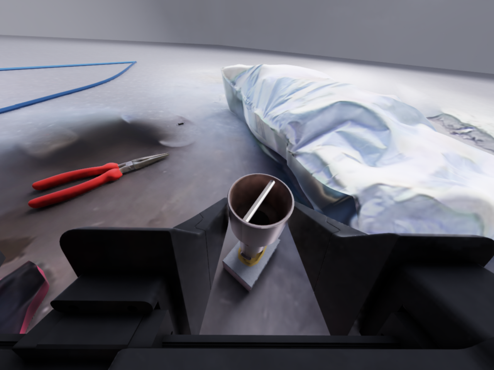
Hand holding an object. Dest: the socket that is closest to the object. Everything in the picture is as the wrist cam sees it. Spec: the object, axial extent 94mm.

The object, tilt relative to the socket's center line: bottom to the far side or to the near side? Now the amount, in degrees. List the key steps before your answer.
If it were straight, the object would be seen about 23° from end-on
It's seen about 18° from end-on
Its rear end leans 23 - 18 = 5° to the near side, so its bottom points to the far side
So: Far side, 5°
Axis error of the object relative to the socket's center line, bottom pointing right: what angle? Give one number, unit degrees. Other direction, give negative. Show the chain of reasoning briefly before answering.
Bottom at (252, 244)
50 mm back along its center line: (255, 226)
If it were straight, that would be at (257, 222)
The difference has a component of 0.8 px left
At about 1.14 px/mm, that's 0.8 / 1.14 = 0.7 mm
Its rear end leans asin(0.7 / 50) = 1° that way, so its bottom points right
So: 1
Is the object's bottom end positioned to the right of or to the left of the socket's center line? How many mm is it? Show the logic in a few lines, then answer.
Bottom at (252, 244), socket at (253, 247)
Gap along the axis ≈ 3.8 mm
Pushed straight in, it lands at (252, 246)
Its miss has a component of 1.4 px left
Scale that way ≈ 0.87 px/mm
Offset = 1.4 / 0.87 = 1.6 mm
So: Left, 1.6 mm
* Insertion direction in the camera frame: [-0.06, 0.70, 0.71]
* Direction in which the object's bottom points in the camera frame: [-0.03, 0.65, 0.76]
